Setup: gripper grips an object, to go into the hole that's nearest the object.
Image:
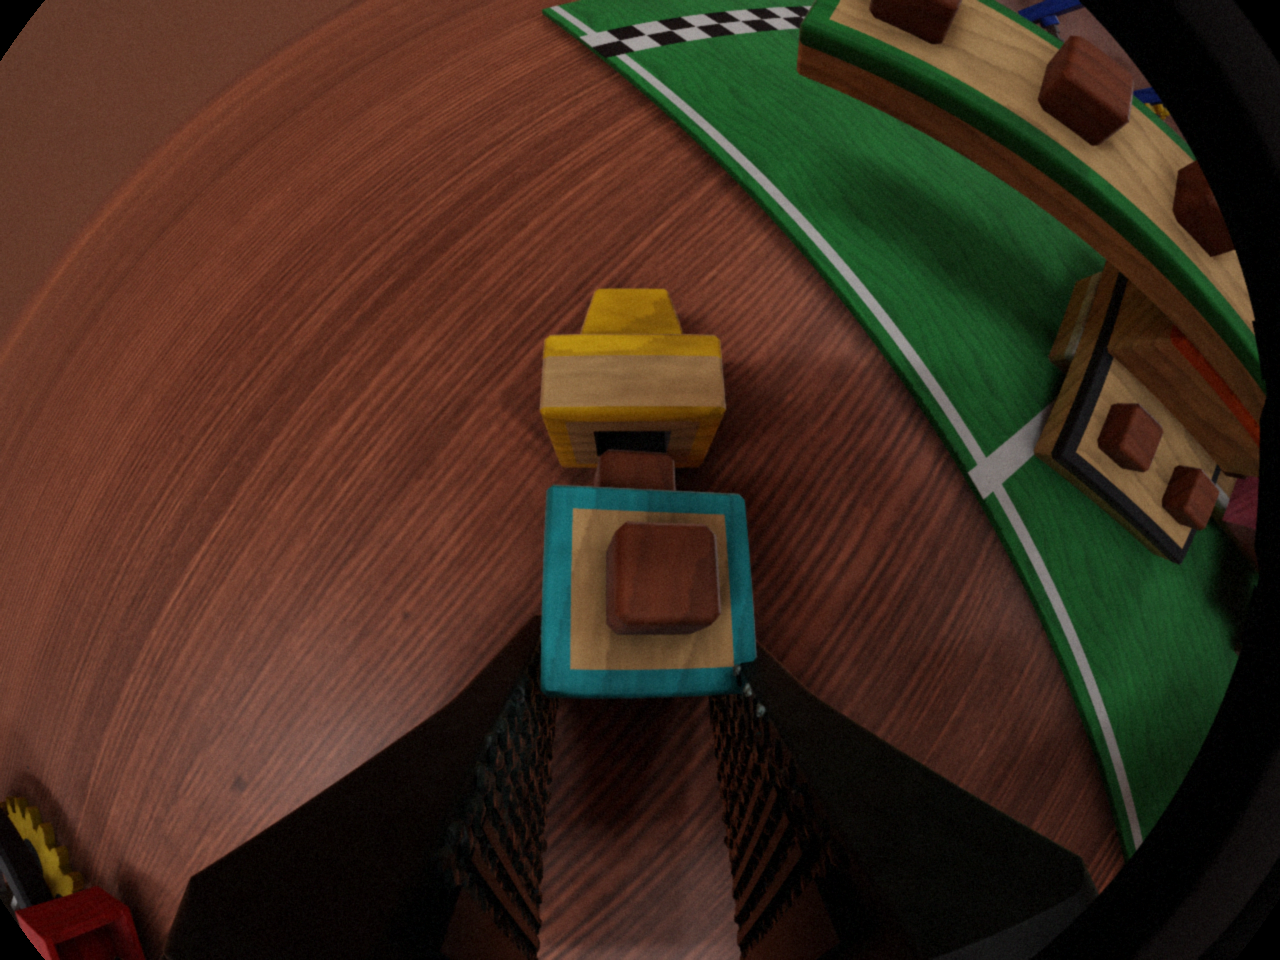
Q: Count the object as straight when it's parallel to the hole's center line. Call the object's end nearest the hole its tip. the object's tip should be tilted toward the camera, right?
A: yes
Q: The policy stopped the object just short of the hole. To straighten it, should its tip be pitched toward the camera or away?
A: Its tip should be pitched toward the camera.
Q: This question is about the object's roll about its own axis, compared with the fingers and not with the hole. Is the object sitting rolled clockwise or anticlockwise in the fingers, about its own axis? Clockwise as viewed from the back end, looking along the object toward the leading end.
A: clockwise
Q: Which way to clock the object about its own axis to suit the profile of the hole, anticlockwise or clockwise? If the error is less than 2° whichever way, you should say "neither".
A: anticlockwise
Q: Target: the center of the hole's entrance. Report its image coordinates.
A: [632, 444]
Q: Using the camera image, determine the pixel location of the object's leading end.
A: [632, 463]
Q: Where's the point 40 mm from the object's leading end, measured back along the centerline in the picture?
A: [635, 681]
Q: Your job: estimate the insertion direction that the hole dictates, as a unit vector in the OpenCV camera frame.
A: [-0.01, -0.96, 0.28]
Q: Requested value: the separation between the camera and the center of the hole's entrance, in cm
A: 10.1 cm
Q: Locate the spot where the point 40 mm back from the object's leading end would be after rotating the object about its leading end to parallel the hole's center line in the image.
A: [634, 680]
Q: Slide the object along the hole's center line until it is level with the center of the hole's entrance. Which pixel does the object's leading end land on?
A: [632, 443]
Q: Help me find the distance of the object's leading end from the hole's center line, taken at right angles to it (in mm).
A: 0.8 mm
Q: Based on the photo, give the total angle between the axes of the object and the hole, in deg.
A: 7°
